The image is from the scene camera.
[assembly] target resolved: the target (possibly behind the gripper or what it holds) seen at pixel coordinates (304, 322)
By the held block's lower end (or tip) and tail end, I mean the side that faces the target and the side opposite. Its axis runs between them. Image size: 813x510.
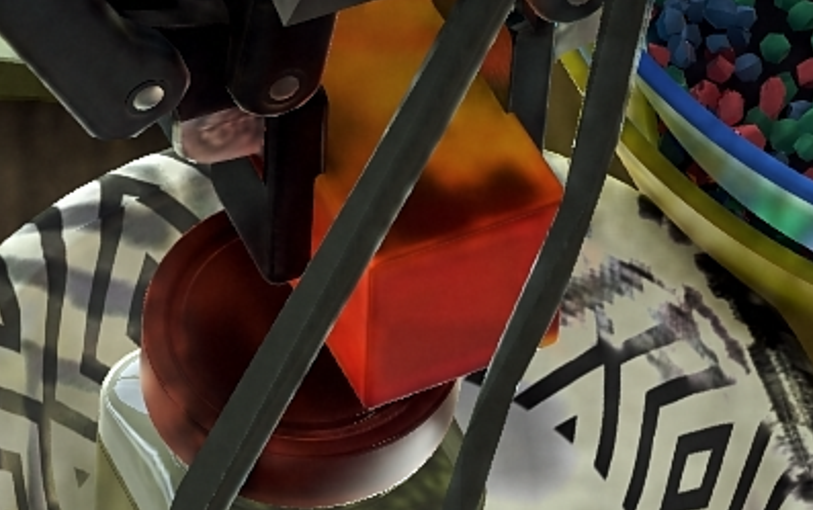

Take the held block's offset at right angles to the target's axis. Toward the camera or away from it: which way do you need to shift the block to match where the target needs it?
Toward

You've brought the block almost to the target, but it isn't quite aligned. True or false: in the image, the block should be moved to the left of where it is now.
True

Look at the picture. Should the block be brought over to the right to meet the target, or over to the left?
left

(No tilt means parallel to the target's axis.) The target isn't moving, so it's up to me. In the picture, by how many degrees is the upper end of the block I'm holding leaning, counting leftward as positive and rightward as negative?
3°

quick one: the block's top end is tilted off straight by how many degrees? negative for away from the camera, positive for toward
-4°
